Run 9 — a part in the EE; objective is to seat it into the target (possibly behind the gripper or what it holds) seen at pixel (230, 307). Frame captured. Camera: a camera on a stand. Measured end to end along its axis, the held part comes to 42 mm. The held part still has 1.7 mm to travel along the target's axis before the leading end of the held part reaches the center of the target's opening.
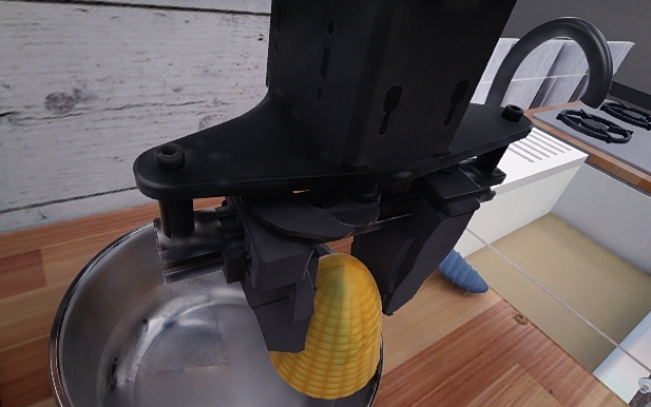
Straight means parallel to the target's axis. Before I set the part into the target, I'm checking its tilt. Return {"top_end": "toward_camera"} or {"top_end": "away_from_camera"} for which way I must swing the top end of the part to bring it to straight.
{"top_end": "away_from_camera"}

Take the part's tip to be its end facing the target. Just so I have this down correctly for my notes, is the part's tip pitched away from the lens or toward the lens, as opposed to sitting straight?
Away

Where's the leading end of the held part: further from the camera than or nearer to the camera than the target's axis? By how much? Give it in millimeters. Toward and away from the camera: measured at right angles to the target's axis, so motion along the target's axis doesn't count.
nearer, 7.4 mm

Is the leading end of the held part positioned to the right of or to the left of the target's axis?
right

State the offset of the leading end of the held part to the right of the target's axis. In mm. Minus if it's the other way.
36.0

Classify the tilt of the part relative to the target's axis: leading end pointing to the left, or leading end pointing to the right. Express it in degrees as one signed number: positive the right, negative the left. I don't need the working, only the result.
2

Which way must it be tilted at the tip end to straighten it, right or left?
left

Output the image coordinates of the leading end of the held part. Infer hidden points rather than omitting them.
(324, 340)

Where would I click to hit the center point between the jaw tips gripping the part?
(326, 300)

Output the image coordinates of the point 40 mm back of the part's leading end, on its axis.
(344, 268)

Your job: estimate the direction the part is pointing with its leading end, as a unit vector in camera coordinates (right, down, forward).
[-0.13, 0.76, 0.63]

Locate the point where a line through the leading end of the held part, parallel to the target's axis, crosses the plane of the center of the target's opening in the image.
(323, 342)
